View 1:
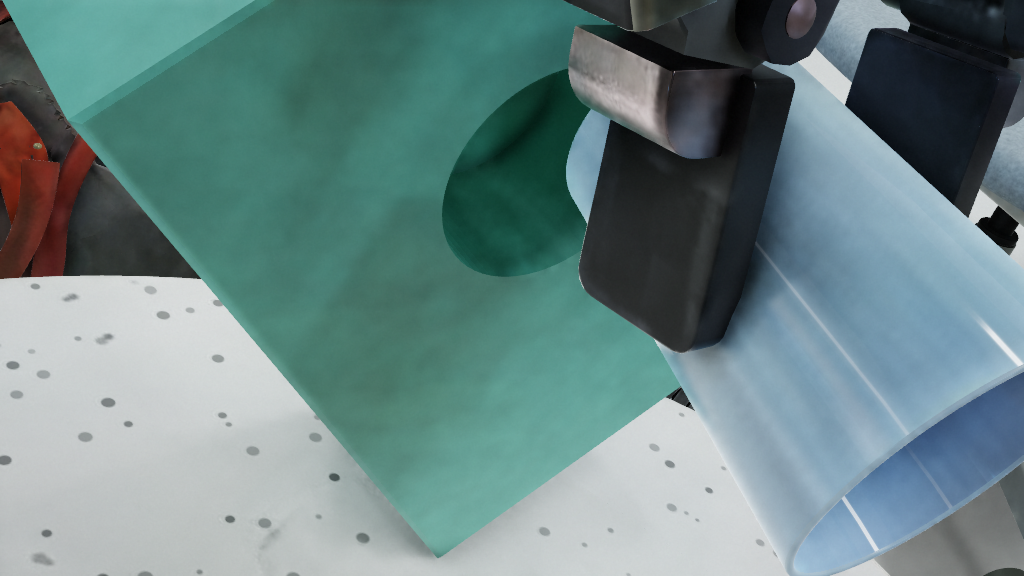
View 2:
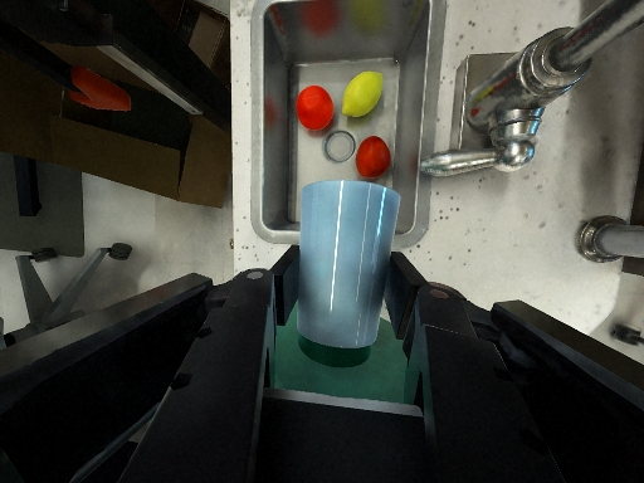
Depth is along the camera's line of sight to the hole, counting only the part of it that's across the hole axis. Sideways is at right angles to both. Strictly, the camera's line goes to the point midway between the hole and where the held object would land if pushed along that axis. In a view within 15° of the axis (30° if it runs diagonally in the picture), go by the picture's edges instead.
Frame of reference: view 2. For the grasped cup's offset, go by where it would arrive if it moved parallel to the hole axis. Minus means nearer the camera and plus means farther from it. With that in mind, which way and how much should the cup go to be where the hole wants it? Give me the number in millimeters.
+23.4 mm

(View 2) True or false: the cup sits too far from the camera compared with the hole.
False

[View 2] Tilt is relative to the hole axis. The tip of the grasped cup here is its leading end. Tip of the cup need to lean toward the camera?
No
